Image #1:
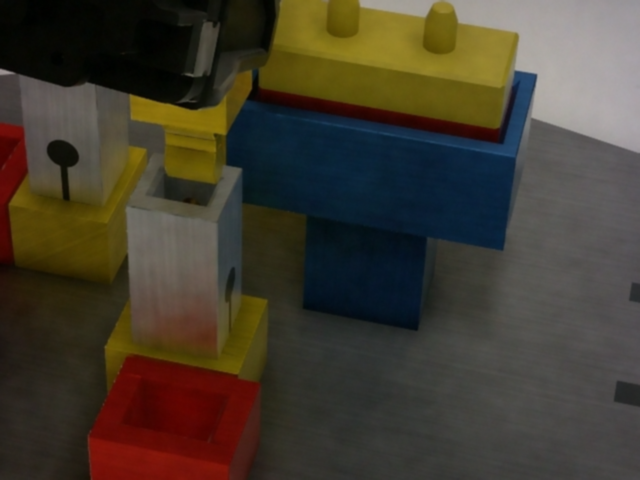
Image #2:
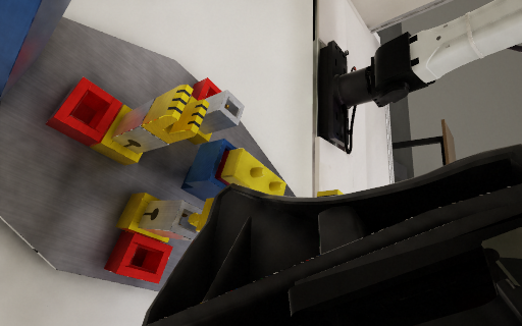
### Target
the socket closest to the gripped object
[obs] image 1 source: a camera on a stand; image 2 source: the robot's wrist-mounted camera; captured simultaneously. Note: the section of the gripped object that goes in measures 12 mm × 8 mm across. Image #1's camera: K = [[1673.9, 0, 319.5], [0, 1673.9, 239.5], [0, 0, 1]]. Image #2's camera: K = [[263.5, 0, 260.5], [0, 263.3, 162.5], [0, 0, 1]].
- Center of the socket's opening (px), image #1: (184, 186)
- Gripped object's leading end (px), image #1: (194, 175)
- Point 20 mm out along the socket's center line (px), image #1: (183, 116)
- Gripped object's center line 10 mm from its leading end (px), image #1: (193, 139)
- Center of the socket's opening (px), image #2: (190, 221)
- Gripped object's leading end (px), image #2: (195, 221)
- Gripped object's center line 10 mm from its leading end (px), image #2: (205, 221)
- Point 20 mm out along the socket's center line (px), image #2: (209, 222)
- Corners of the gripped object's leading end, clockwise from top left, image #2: (190, 214), (204, 221), (201, 228), (187, 222)
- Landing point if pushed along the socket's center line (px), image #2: (192, 221)
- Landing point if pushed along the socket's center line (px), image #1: (194, 186)

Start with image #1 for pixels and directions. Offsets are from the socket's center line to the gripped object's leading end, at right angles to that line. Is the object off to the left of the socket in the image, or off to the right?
It's off to the right.

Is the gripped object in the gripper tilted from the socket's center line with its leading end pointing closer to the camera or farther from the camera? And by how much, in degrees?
3 degrees closer

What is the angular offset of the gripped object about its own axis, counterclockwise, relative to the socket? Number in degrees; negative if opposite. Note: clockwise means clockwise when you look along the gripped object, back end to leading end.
-1

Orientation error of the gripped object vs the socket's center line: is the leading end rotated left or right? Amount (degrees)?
1 degree right

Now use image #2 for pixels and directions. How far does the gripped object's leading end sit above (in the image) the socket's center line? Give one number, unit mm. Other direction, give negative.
-0.1
